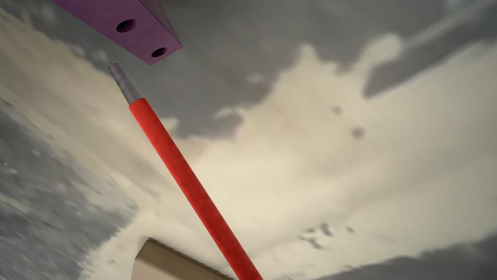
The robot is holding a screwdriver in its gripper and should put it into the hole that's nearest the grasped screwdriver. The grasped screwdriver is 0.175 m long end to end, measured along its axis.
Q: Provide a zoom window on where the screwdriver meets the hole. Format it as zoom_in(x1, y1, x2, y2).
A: zoom_in(0, 0, 180, 180)
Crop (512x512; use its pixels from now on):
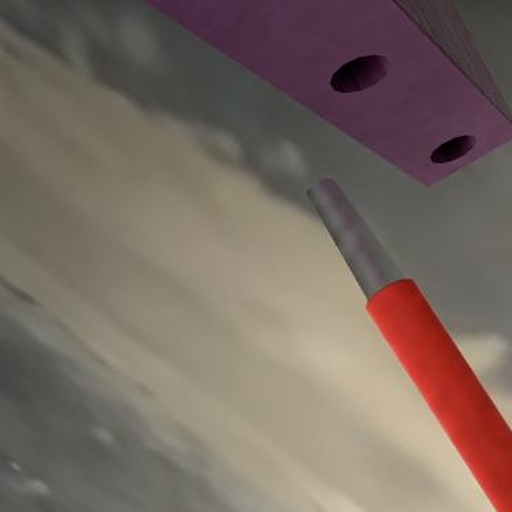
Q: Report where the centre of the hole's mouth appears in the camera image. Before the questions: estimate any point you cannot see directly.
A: (360, 74)
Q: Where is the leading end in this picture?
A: (320, 187)
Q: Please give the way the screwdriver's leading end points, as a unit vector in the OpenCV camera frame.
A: [-0.56, -0.83, 0.09]
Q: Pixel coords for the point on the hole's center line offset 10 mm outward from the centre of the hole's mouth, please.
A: (398, 149)
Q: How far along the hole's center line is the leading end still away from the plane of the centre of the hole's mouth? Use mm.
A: 12 mm
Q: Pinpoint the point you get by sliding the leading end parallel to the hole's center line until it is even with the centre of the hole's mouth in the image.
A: (272, 91)
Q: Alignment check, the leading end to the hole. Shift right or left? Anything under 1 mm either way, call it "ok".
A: right
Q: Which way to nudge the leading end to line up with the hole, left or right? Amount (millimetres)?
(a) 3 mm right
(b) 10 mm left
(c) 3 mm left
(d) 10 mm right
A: d
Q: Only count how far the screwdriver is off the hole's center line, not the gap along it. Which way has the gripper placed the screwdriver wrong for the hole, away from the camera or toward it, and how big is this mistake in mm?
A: Toward the camera, 4 mm.
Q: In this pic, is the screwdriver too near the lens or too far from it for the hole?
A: Too near
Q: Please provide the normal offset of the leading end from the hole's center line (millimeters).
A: 10
